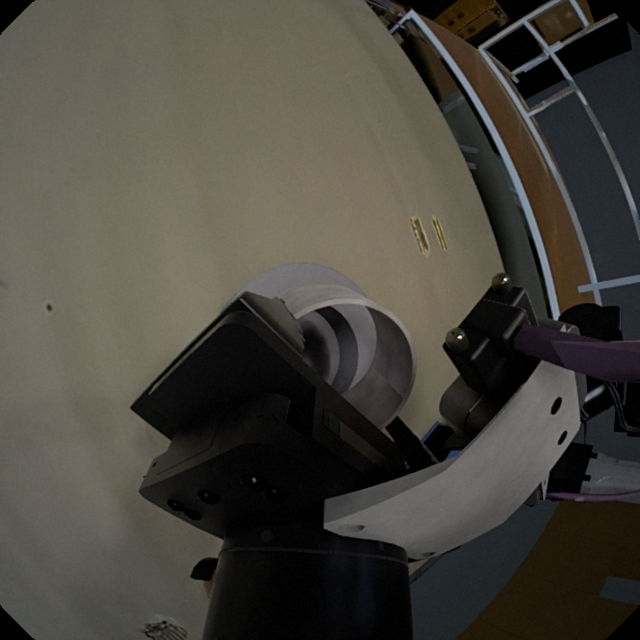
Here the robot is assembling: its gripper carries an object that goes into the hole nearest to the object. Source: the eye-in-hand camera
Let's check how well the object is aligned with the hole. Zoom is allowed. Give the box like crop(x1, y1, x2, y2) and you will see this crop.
crop(150, 210, 450, 510)
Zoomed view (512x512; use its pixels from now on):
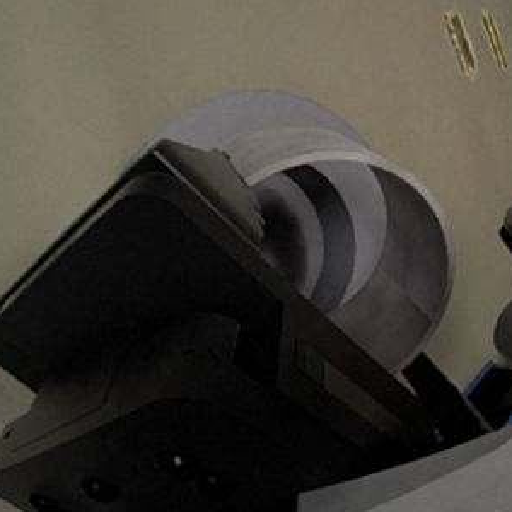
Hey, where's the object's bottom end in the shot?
(288, 234)
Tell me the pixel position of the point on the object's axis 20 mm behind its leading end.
(301, 256)
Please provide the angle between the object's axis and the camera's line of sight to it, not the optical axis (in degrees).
24
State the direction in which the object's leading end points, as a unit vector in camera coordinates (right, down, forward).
[-0.22, -0.26, 0.94]
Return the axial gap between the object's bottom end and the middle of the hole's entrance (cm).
3.26
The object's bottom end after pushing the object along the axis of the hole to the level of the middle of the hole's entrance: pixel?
(251, 236)
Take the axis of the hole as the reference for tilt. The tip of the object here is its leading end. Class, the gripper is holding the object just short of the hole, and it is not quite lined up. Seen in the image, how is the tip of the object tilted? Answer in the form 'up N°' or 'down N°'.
up 22°
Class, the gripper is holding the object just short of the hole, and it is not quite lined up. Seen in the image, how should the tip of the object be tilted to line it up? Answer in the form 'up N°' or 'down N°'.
down 22°
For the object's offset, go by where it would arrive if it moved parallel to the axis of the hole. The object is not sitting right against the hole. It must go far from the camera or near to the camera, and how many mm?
Far from the camera, by 12.3 mm.
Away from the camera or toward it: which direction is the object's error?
Toward the camera.
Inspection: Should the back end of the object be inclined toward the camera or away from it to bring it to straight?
The back end should be inclined 15° away from the camera.
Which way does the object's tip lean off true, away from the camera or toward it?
Away
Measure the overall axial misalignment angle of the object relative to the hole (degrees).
26
